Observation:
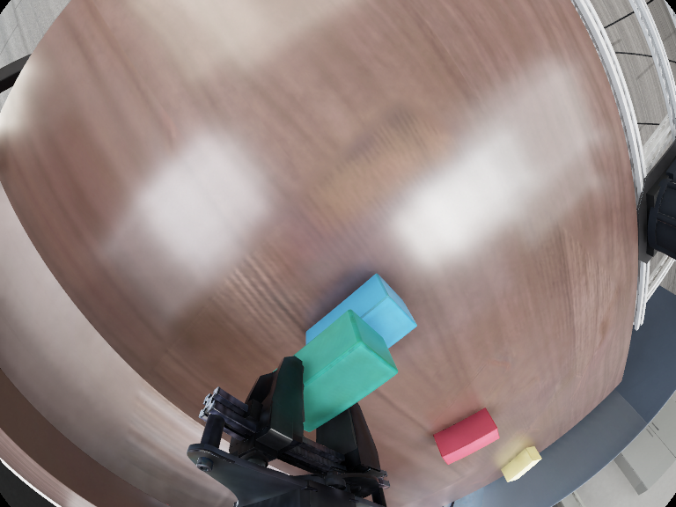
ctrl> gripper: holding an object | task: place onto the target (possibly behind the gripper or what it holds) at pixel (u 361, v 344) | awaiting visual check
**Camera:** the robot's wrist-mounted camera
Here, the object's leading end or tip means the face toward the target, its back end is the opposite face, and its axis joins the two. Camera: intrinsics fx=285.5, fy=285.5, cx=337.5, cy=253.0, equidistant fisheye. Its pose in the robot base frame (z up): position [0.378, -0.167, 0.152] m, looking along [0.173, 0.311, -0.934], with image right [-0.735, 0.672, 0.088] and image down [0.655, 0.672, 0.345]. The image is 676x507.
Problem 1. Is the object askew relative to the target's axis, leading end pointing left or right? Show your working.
Leading end at [326, 357]
20 mm back along its center line: [329, 382]
If it were straight, that would be at [328, 383]
The difference has a component of 1.7 px right
At about 2.03 px/mm, that's 1.7 / 2.03 = 0.8 mm
Its back end leans asin(0.8 / 20) = 2° that way, so its leading end points left
Answer: left

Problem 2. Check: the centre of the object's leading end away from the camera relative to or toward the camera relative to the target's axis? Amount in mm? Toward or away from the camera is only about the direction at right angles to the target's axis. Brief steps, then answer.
Leading end at [326, 357], target at [361, 344]
Gap along the axis ≈ 3.0 mm
Pushed straight on, it lands at [325, 353]
Its miss has a component of 3.0 px away from the camera
Scale that way ≈ 1.36 px/mm
Offset = 3.0 / 1.36 = 2.2 mm
Answer: away, 2.2 mm

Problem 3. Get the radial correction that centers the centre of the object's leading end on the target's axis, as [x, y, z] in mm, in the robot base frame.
[-18.0, 9.8, 0.0]

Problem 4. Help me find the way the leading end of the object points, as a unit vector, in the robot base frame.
[0.04, -0.01, -1.00]

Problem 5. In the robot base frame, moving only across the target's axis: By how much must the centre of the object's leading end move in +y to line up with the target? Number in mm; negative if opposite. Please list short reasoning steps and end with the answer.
Move right ≈ 20.4 mm, along [-0.82, 0.57, 0.00]
Move away from the camera ≈ -2.2 mm, along [0.57, 0.82, 0.00]
y: 20.4 × 0.57 + -2.2 × 0.82 = 9.8 mm
Answer: 9.8

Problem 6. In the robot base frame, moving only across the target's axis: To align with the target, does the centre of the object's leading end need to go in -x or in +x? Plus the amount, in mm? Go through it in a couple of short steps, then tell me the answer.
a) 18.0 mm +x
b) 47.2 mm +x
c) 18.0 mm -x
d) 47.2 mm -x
Move right ≈ 20.4 mm, along [-0.82, 0.57, 0.00]
Move away from the camera ≈ -2.2 mm, along [0.57, 0.82, 0.00]
x: 20.4 × -0.82 + -2.2 × 0.57 = -18.0 mm
Answer: c

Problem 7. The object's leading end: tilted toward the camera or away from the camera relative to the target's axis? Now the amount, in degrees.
away, 1 degree

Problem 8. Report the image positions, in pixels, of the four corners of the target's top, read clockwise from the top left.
[304, 360], [388, 294], [418, 326], [338, 384]

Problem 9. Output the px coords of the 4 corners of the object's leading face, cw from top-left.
[269, 372], [349, 307], [384, 337], [306, 396]

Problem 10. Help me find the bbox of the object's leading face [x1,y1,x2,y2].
[269, 307, 384, 396]

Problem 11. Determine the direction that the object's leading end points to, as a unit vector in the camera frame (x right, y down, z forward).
[-0.13, -0.33, 0.94]
